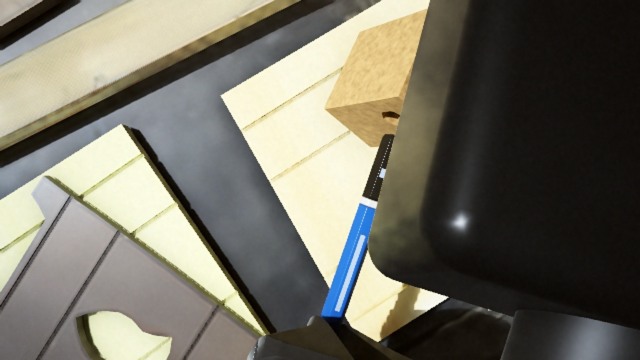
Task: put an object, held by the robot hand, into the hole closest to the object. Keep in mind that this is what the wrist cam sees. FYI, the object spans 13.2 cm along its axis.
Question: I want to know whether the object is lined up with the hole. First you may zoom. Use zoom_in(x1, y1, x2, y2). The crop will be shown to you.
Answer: zoom_in(310, 70, 460, 220)
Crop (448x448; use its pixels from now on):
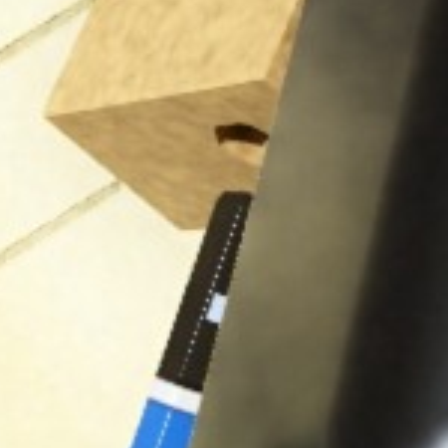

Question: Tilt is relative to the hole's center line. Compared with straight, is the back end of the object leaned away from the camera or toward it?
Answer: Away from the camera

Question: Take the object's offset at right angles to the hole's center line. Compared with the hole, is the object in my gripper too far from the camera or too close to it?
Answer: It's too close to the camera.

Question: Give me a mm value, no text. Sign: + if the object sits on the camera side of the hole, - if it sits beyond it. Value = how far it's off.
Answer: 6

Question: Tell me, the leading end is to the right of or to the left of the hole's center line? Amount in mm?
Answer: 3 mm right
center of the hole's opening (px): [248, 143]
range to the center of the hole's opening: 17.7 cm
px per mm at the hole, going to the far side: 3.9
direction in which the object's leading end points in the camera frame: [0.32, -0.95, -0.05]
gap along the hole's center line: 9 mm
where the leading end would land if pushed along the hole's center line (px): [282, 129]
